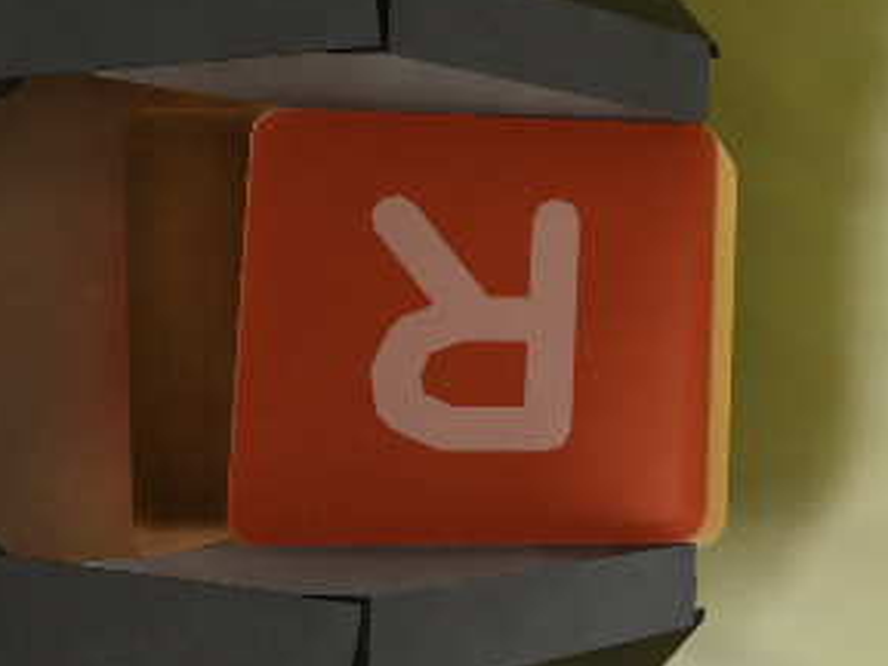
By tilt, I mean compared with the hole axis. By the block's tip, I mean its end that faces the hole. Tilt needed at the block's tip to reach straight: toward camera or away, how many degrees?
Away, 15°
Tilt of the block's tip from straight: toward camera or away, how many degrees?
Toward, 15°
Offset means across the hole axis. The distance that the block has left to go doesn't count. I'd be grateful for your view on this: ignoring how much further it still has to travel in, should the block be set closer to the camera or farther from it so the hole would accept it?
farther
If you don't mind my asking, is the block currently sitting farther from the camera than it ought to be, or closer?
closer
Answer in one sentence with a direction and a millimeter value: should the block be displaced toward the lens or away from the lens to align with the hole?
It should be displaced 3.3 mm away from the lens.
